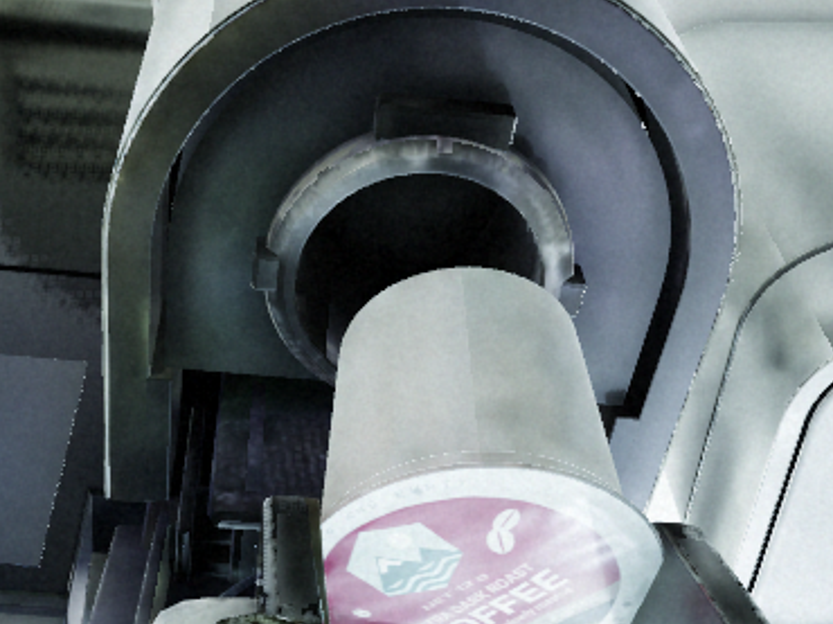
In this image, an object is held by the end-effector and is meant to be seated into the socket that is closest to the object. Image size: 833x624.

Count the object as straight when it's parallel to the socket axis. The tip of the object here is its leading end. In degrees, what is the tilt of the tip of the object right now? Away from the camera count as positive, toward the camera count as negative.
-9°

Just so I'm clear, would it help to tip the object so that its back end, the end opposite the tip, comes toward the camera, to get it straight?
Yes

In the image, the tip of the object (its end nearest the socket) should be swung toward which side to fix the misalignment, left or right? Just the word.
left

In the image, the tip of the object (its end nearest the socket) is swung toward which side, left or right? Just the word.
right

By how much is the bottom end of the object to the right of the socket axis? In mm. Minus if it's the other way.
+5

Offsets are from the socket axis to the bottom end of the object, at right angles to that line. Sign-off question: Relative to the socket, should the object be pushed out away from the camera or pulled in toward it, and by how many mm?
Out away from the camera, 10 mm

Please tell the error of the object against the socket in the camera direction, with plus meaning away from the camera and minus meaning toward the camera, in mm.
-10 mm
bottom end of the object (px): [457, 356]
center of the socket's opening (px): [418, 289]
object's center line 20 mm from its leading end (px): [464, 451]
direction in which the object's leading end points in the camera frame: [0.03, -0.78, 0.63]
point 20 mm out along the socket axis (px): [425, 350]
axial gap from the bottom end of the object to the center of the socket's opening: 37 mm
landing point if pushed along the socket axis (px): [440, 239]
